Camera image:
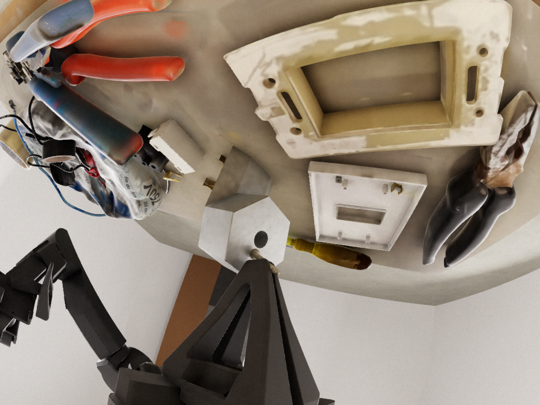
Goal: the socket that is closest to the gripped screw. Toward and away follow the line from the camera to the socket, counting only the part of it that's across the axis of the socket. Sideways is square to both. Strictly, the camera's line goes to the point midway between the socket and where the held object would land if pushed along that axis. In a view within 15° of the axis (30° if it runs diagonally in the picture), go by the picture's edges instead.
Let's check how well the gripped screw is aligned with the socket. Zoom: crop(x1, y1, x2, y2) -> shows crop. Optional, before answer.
crop(210, 210, 310, 310)
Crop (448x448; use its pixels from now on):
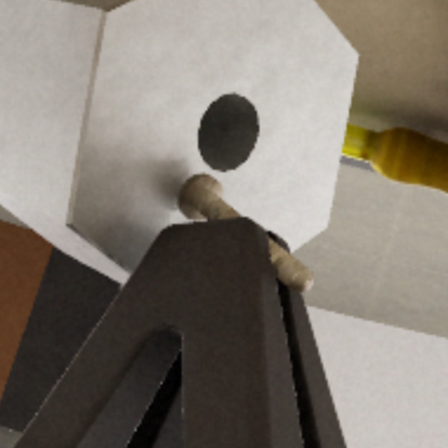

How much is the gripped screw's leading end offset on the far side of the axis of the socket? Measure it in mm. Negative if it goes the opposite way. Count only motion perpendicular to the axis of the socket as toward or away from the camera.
-3.3

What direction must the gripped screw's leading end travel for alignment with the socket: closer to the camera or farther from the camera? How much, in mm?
farther, 3.3 mm

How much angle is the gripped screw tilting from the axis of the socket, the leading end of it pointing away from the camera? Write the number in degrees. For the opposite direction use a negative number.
1
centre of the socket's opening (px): (229, 132)
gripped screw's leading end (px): (194, 192)

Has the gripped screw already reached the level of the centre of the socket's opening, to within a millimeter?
yes
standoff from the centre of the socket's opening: 1.0 mm
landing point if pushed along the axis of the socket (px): (189, 190)
